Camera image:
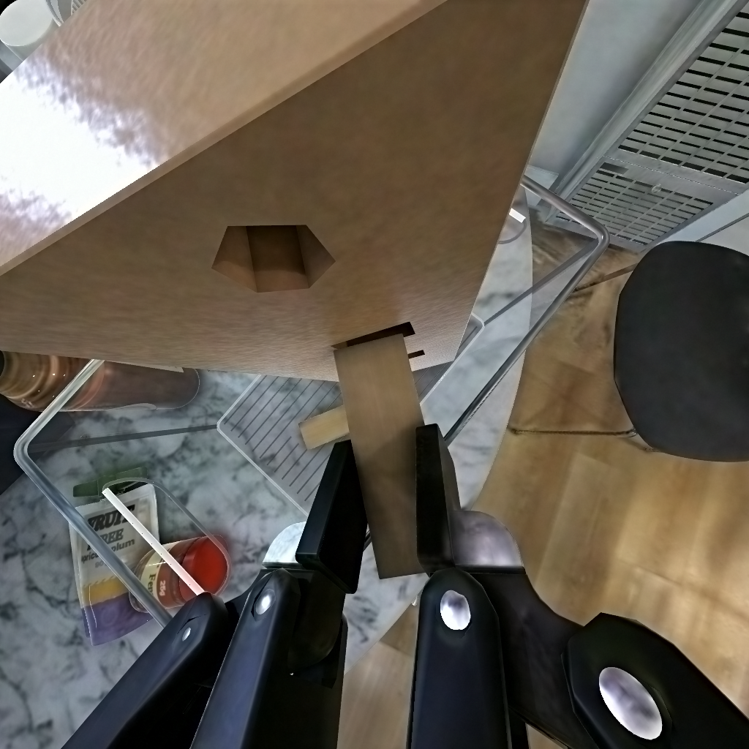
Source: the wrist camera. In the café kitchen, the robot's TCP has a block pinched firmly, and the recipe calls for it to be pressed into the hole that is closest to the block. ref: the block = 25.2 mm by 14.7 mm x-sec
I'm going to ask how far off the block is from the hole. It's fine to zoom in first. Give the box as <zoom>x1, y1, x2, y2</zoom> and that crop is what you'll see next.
<zoom>210, 270, 550, 610</zoom>
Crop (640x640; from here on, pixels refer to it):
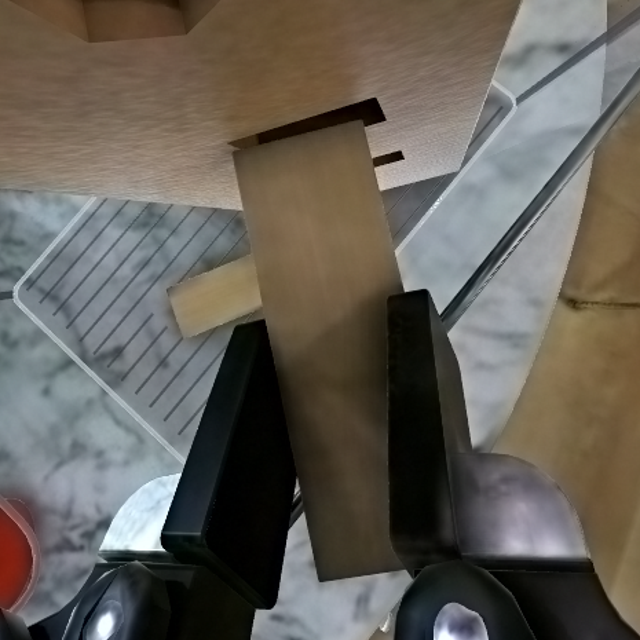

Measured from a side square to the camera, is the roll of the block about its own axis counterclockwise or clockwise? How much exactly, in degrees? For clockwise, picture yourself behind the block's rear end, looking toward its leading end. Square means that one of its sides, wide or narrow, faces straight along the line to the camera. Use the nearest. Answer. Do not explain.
counterclockwise, 5 deg

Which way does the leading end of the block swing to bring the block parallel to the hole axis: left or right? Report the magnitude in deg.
0 deg

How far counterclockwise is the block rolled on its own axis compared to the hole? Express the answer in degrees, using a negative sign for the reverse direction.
-8

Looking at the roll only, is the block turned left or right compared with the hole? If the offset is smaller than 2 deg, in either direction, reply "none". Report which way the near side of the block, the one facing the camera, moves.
right

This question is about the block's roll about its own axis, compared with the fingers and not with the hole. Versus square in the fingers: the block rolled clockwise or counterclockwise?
clockwise

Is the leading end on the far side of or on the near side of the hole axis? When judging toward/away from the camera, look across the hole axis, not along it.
far side

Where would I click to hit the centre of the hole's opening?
(311, 131)

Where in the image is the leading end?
(301, 143)

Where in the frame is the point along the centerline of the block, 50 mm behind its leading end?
(358, 398)

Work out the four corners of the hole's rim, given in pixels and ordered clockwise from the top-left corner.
(226, 143), (375, 96), (386, 120), (261, 157)

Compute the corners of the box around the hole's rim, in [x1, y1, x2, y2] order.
[226, 96, 386, 157]

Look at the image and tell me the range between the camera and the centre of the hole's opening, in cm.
8.9 cm

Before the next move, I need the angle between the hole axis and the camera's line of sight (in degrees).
75 deg

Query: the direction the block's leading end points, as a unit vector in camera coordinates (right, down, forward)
[-0.22, -0.97, 0.13]

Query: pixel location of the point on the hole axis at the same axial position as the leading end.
(312, 135)

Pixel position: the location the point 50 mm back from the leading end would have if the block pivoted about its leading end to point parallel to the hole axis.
(359, 398)

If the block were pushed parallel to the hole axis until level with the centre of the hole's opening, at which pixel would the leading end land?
(300, 139)
